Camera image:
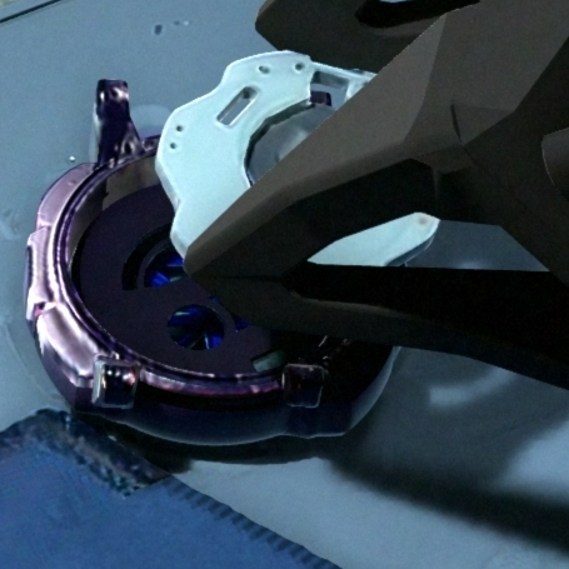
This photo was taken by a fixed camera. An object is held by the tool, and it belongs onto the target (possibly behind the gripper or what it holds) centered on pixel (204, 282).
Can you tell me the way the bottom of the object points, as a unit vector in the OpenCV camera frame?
[-0.09, 0.48, 0.87]
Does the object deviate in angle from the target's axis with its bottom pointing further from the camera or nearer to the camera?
further
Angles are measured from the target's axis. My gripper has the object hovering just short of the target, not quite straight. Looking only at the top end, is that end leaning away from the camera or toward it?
Toward the camera.
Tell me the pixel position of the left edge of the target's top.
[71, 261]
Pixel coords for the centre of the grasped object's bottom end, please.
[298, 187]
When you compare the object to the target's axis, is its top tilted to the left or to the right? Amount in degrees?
right, 1.4 deg
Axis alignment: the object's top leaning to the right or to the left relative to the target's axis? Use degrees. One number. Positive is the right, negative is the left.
1.4
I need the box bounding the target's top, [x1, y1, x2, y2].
[70, 180, 338, 388]
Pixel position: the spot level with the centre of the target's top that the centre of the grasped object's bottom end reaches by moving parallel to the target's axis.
[272, 340]
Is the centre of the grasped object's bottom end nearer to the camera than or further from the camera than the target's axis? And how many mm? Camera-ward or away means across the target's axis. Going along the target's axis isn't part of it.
nearer, 8 mm
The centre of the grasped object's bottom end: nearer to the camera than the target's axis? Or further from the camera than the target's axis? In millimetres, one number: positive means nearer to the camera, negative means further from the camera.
8
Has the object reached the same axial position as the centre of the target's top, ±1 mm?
no
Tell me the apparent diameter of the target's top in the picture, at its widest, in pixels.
269 px
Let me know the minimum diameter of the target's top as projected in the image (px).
206 px
